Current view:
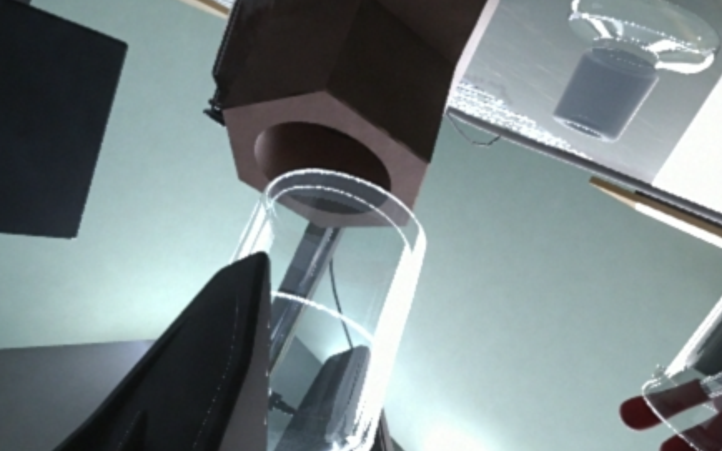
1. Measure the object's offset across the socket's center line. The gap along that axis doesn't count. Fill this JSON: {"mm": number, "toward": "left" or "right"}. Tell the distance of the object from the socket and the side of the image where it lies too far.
{"mm": 10.7, "toward": "right"}
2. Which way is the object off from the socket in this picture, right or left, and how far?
Right, 10.7 mm
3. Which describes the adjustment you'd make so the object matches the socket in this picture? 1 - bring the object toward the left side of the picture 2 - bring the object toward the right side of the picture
1
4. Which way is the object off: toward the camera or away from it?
Toward the camera, 19.2 mm.
